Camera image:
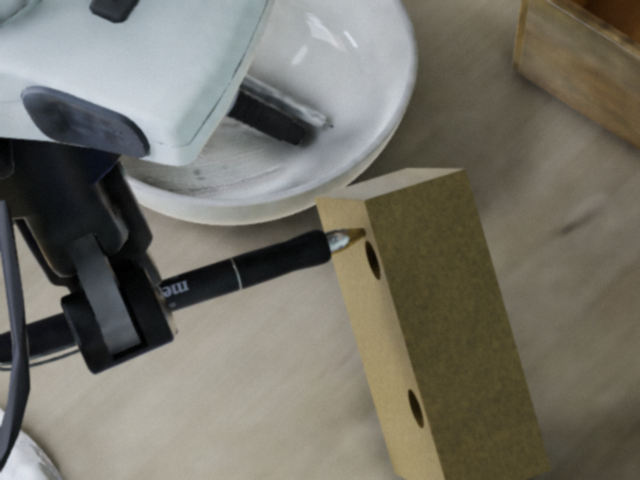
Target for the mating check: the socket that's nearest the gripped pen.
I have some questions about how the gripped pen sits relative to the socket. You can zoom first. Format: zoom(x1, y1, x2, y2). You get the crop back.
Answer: zoom(260, 190, 420, 350)
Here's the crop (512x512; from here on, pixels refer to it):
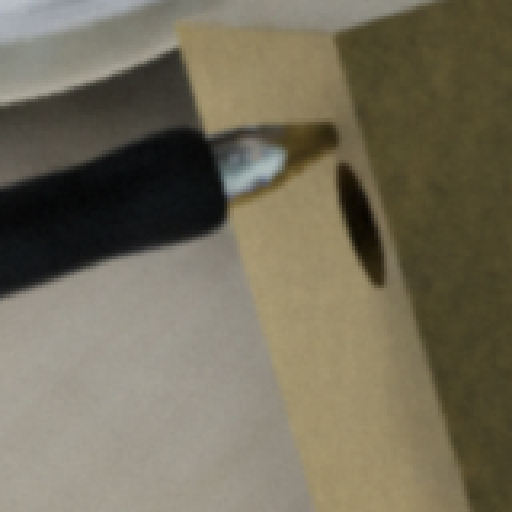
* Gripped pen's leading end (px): (335,134)
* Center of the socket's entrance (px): (360,224)
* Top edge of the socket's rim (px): (340,161)
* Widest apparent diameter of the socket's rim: 133 px
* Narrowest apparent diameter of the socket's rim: 29 px
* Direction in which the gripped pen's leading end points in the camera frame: [0.93, -0.30, 0.19]
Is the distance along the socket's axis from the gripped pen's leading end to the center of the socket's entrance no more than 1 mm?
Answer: Yes
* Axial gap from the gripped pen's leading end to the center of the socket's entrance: 0.2 mm
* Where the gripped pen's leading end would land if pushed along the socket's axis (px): (337,133)
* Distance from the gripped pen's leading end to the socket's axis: 10.2 mm
